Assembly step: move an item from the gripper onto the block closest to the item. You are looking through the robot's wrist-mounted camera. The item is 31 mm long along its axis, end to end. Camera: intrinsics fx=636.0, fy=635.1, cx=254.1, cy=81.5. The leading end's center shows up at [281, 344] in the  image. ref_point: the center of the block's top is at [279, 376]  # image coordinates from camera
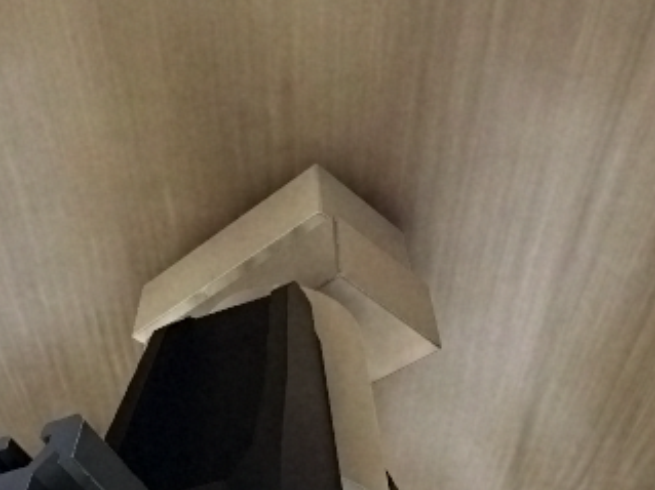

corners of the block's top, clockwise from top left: [130, 400], [339, 273], [445, 349], [233, 454]
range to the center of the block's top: 14.3 cm
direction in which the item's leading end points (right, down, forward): [0.02, -0.45, 0.89]
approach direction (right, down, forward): [0.04, -0.55, 0.83]
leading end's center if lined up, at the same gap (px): [278, 412]
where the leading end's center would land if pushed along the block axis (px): [281, 308]
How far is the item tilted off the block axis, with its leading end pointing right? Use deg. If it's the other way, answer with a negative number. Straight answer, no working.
-1.2
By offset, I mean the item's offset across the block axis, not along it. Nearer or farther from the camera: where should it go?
farther
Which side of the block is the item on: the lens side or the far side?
the lens side
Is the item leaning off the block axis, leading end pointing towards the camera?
no
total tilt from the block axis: 7.1°
